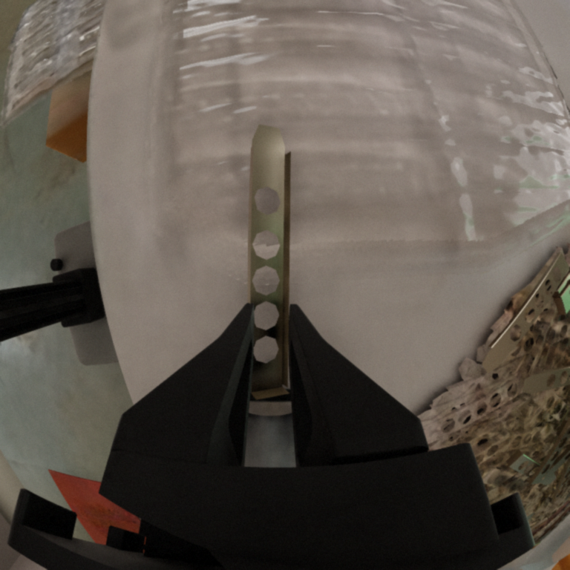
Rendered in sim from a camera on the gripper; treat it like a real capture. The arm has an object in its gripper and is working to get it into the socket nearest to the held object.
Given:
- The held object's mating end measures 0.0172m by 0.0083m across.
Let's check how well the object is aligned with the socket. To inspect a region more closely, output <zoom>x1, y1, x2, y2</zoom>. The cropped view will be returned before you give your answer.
<zoom>190, 250, 380, 440</zoom>
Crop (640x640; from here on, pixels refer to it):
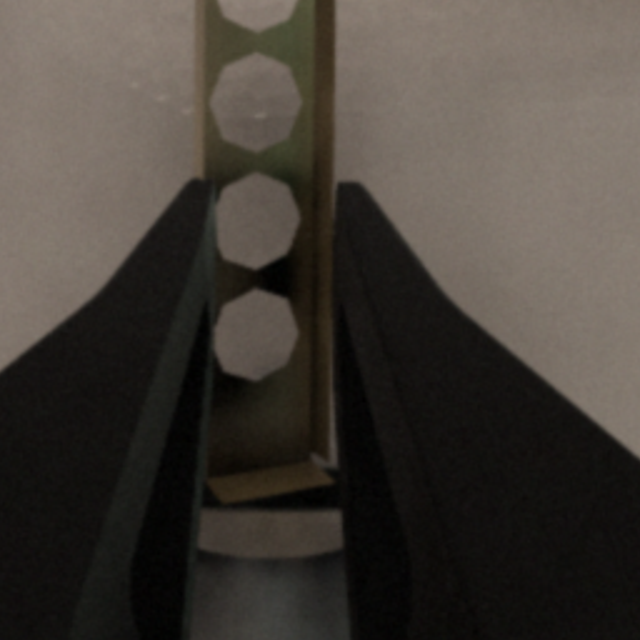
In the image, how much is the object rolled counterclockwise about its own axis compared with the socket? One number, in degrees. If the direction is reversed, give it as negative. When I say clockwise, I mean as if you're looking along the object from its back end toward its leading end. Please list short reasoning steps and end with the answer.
Across its leading end, its midline runs from x=206, y=491 to x=327, y=469
Matched to the socket, that would run from x=202, y=478 to x=334, y=481
So it's rolled about 24° counterclockwise
Final answer: 24
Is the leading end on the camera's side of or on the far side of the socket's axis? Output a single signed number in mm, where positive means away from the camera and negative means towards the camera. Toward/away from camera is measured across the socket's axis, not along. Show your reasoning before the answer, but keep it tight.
Leading end at x=268, y=480, socket at x=270, y=488
Gap along the axis ≈ 0.8 mm
Pushed straight in, it lands at x=268, y=485
Its miss has a component of 2.2 px away from the camera
Scale that way ≈ 3.45 px/mm
Offset = 2.2 / 3.45 = 0.6 mm
Final answer: 0.6
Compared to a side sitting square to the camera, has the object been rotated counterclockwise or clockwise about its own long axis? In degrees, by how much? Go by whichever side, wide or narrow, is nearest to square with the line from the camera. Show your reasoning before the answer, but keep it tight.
Across its leading end, its midline runs from x=206, y=491 to x=327, y=469
Square to the camera, that would run from x=202, y=479 to x=334, y=480
So it's rolled about 24° counterclockwise
Final answer: counterclockwise, 24°
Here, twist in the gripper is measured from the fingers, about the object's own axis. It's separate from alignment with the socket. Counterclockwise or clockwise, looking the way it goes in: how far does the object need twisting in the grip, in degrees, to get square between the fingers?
clockwise, 24 degrees
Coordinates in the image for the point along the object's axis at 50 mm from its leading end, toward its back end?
x=273, y=97
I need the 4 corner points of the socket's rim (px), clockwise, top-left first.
x=196, y=467, x=345, y=468, x=350, y=508, x=188, y=507
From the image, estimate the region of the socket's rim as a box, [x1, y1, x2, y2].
[188, 467, 350, 508]
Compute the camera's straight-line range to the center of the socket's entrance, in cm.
12.8 cm
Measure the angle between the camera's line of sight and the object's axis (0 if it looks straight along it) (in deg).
63°
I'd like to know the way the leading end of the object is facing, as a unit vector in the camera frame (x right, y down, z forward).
[-0.02, 1.00, 0.09]
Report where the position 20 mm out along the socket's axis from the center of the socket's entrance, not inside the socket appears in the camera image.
x=269, y=345
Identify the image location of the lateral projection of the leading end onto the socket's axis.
x=270, y=482
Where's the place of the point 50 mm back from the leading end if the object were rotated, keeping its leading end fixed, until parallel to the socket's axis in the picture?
x=268, y=97
